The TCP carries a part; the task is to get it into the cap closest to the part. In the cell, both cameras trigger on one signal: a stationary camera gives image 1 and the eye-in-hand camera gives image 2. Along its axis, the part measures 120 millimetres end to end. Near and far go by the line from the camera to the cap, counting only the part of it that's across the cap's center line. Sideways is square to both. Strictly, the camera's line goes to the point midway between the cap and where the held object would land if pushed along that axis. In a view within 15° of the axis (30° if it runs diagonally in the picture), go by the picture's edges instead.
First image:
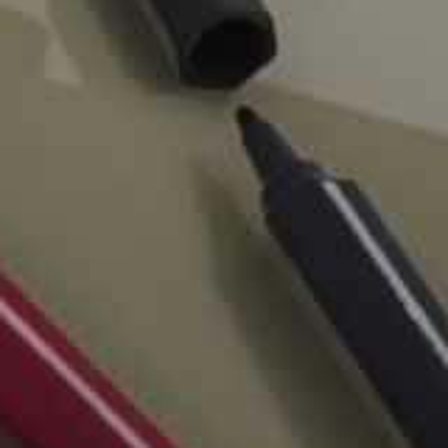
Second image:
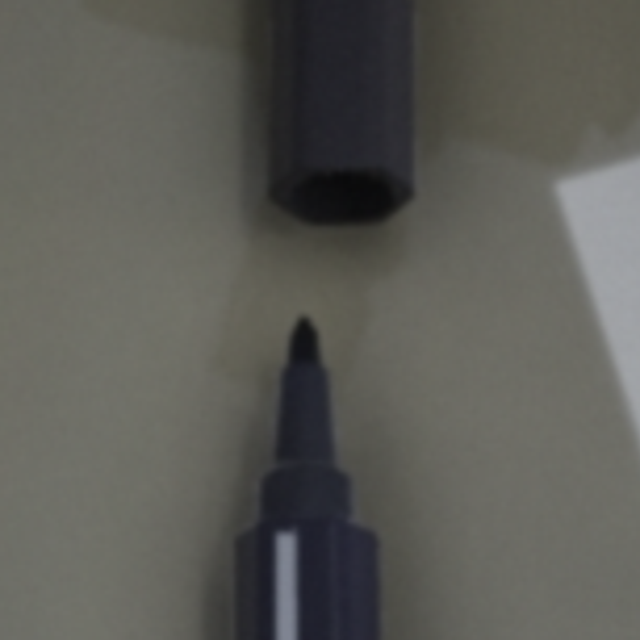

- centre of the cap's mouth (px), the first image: (228, 50)
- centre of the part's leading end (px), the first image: (239, 106)
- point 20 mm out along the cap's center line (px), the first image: (302, 180)
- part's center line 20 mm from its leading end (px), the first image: (323, 232)
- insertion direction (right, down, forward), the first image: [-0.37, -0.63, 0.69]
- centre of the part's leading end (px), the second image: (304, 315)
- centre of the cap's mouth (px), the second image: (341, 197)
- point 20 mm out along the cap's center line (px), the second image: (341, 447)
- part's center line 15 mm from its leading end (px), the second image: (305, 501)
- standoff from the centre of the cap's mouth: 10 mm
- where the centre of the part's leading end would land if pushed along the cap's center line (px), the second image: (304, 196)
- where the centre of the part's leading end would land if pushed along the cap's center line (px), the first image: (204, 45)

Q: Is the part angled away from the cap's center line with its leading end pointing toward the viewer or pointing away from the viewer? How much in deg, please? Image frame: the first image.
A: 2° away

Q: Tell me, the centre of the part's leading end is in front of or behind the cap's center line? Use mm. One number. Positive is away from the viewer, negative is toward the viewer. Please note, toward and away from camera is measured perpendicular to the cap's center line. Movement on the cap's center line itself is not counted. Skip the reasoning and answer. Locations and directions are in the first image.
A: -2

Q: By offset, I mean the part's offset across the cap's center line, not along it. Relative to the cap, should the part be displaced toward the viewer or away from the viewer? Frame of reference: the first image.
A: Away from the viewer

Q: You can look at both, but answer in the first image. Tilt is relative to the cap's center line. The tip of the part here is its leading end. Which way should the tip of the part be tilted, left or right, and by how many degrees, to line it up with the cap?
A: Right, 3 degrees

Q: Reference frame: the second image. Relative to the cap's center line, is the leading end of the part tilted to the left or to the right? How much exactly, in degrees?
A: 1° left
